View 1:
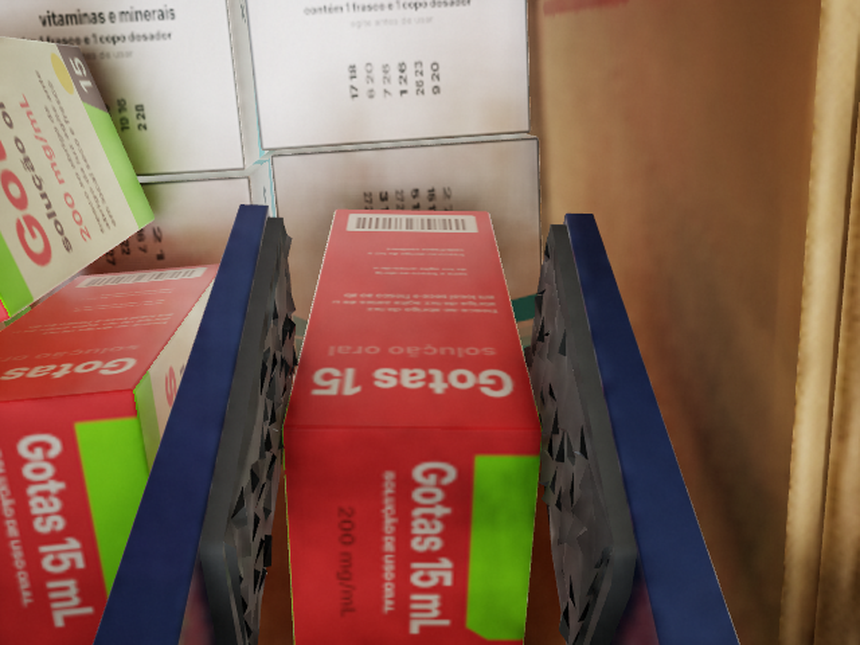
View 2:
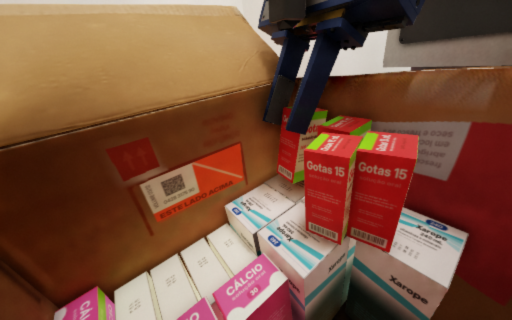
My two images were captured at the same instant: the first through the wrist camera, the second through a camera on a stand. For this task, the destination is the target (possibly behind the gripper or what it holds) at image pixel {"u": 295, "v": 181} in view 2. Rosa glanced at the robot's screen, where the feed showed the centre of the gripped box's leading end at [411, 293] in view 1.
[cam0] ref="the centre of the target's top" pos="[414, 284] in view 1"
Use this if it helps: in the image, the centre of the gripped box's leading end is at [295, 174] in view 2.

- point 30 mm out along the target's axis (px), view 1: [423, 315]
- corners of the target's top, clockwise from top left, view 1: [268, 153], [539, 135], [547, 402], [296, 423]
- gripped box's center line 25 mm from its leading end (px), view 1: [411, 344]
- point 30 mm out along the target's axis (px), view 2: [294, 162]
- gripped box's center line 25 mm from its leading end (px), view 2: [297, 157]
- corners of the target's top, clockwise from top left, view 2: [263, 182], [294, 164], [328, 179], [295, 202]
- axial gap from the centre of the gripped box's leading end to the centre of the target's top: 12 mm
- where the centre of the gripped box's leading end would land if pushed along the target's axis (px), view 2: [295, 181]
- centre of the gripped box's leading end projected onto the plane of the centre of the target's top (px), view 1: [408, 282]
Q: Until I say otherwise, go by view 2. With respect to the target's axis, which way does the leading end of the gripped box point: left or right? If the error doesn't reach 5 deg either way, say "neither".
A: left
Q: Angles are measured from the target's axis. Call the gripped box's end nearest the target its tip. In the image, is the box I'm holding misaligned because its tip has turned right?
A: No
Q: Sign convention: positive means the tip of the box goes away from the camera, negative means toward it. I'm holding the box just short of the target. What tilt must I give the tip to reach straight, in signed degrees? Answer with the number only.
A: 5
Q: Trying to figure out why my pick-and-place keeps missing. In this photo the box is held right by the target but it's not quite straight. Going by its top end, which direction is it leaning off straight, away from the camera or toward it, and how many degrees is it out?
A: Away from the camera, 5°
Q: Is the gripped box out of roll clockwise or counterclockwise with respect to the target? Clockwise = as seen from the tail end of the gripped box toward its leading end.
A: clockwise
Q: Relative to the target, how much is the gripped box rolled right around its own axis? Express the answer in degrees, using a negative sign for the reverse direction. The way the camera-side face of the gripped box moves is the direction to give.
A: -4
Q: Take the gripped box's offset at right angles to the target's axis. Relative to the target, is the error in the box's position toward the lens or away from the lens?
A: Toward the lens
